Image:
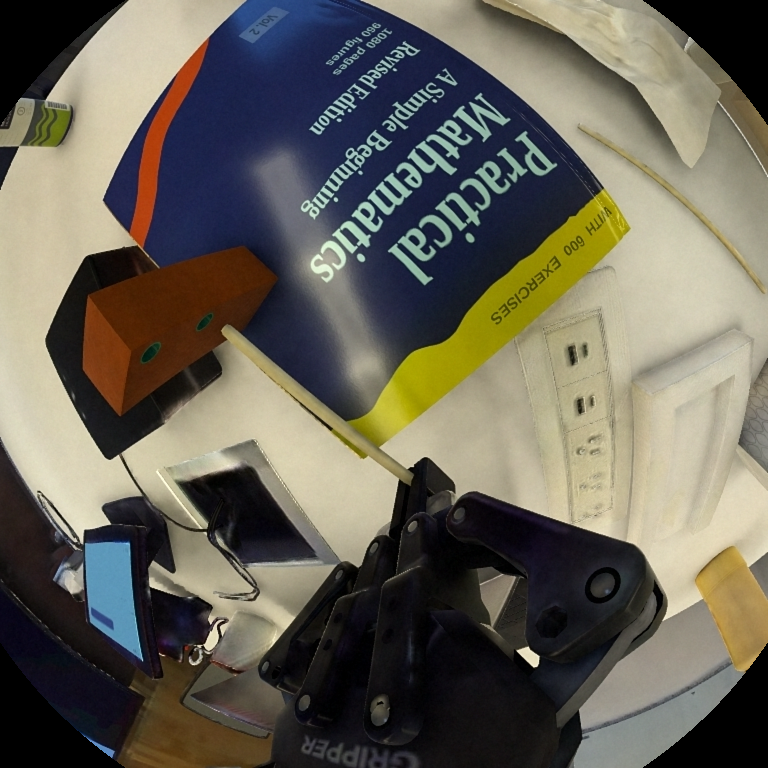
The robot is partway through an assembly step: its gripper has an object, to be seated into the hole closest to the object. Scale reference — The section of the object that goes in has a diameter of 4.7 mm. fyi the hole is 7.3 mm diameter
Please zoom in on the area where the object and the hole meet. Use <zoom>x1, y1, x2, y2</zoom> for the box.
<zoom>180, 270, 280, 370</zoom>
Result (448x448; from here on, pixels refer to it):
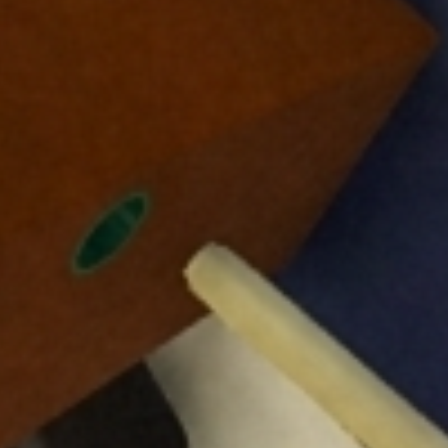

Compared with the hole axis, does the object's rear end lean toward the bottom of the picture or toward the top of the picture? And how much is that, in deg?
up, 3°

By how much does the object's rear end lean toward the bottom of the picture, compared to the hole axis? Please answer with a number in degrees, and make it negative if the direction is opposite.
-3

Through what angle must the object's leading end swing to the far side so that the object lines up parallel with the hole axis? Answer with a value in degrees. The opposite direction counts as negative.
3

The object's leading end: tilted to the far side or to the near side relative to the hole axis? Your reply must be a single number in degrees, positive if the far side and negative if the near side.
-3
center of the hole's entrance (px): [111, 233]
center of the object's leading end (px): [198, 259]
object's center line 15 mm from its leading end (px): [335, 380]
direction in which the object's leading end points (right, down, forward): [-0.73, -0.64, -0.26]
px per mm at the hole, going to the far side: 4.2
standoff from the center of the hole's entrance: 6.2 mm
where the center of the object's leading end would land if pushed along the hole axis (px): [148, 208]
